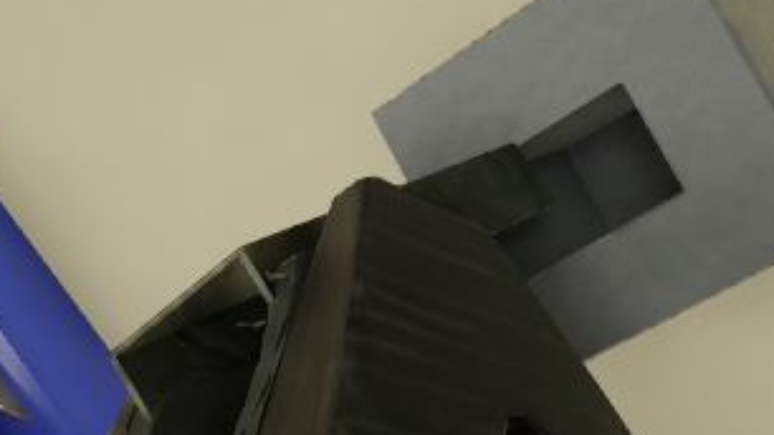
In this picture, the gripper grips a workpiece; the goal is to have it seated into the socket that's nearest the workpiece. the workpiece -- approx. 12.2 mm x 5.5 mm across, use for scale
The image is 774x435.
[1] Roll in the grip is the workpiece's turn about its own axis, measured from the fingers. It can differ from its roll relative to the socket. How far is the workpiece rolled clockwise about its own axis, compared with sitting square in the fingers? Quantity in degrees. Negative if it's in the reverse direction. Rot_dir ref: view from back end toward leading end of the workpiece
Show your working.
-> Across its leading end, its midline runs from (457, 183) to (496, 243)
Square in the fingers, that would run from (457, 183) to (496, 244)
So it's rolled about 1° counterclockwise
So: -1

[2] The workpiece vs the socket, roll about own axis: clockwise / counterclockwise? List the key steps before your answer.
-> Across its leading end, its midline runs from (457, 183) to (496, 243)
Matched to the socket, that would run from (458, 182) to (494, 245)
So it's rolled about 4° counterclockwise
So: counterclockwise

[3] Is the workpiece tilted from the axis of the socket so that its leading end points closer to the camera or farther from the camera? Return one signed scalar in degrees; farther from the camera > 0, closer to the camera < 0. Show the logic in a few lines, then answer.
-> If it were straight, the workpiece would be seen about 30° from end-on
It's seen about 30° from end-on
Its back end leans 30 - 30 = 0°
So: 0

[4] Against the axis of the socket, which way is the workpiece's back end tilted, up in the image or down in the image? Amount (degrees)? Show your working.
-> Leading end at (476, 213)
30 mm back along its center line: (241, 323)
If it were straight, that would be at (232, 302)
The difference has a component of 23.6 px down in the image
At about 17.63 px/mm, that's 23.6 / 17.63 = 1.3 mm
Its back end leans asin(1.3 / 30) = 2° that way, so its leading end points up in the image
So: down, 2°

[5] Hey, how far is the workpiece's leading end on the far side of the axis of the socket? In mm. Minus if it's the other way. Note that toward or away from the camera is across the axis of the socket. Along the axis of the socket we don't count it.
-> 7.4

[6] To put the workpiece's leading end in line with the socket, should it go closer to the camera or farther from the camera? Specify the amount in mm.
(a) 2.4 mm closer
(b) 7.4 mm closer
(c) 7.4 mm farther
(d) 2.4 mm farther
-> b

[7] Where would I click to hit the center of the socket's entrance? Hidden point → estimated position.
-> (566, 186)

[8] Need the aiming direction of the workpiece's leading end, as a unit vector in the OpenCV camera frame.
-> [0.47, -0.15, 0.87]

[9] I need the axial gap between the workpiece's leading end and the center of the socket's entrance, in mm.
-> 1.2 mm

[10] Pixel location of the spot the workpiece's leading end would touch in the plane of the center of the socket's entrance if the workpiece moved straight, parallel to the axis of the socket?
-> (483, 211)

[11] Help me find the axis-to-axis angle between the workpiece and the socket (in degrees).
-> 3°
